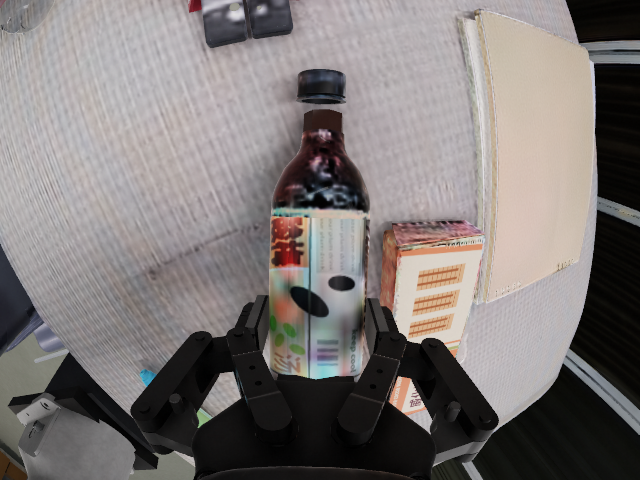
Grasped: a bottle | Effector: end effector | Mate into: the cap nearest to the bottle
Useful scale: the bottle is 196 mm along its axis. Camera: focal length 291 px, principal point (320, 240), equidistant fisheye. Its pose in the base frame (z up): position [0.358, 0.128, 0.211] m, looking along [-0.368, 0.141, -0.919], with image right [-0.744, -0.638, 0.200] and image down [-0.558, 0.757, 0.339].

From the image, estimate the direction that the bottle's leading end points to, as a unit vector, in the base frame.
[0.56, -0.79, -0.25]
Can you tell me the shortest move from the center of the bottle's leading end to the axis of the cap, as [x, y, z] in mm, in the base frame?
[2.2, 1.7, 2.8]
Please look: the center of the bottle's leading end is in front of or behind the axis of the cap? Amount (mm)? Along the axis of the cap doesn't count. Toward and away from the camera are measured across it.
Can't tell exactly from this view: probably between 7.0 mm in front and 13.0 mm behind. A closer look or another angle would help.
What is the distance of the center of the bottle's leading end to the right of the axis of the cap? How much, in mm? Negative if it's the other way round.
2.1
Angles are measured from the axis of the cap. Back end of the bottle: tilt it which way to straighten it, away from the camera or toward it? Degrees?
Away from the camera, 14.4°
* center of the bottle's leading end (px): (324, 115)
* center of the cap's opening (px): (321, 101)
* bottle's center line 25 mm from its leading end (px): (322, 153)
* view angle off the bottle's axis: 70.5°
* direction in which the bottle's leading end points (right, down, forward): [0.03, -1.00, -0.09]
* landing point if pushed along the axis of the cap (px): (324, 102)
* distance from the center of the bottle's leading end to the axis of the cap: 4.0 mm
